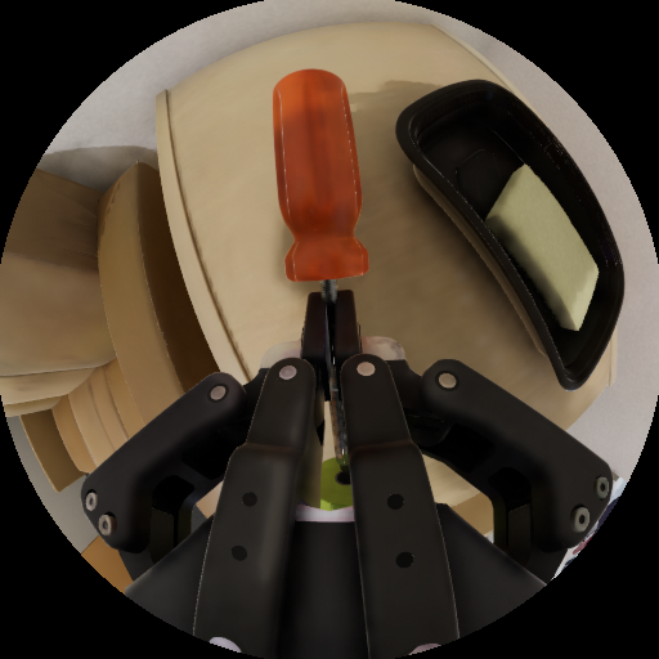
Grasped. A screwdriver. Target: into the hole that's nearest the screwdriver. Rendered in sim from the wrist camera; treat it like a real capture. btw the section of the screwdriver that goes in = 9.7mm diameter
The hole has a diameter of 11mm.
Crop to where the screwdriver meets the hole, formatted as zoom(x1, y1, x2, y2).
zoom(260, 400, 390, 530)
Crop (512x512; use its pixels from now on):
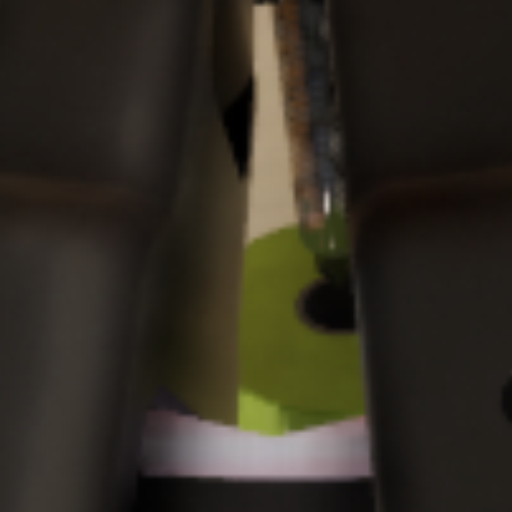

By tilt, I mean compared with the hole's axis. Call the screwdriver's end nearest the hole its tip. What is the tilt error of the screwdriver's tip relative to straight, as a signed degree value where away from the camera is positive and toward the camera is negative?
+9°

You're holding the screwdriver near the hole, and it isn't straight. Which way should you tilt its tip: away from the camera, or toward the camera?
toward

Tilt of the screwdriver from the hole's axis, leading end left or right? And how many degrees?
1° right

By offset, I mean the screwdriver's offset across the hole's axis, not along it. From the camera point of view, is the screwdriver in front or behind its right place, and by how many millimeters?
Behind, 2.2 mm

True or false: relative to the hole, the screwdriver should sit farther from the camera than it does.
False

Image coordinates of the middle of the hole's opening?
(342, 303)

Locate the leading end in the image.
(339, 285)

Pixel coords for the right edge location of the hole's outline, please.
(382, 300)

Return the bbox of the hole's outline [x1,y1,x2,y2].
[303, 278, 381, 329]

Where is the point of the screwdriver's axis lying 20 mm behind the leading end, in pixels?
(331, 194)

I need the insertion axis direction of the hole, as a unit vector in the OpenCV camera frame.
[0.08, 0.99, 0.13]

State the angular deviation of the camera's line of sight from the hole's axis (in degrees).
46

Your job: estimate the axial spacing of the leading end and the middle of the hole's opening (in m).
0.0017

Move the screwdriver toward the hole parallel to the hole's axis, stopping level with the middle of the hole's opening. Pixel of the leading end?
(340, 293)

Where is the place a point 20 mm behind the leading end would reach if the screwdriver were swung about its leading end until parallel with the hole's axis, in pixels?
(332, 178)

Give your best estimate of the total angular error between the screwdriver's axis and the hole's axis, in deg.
9
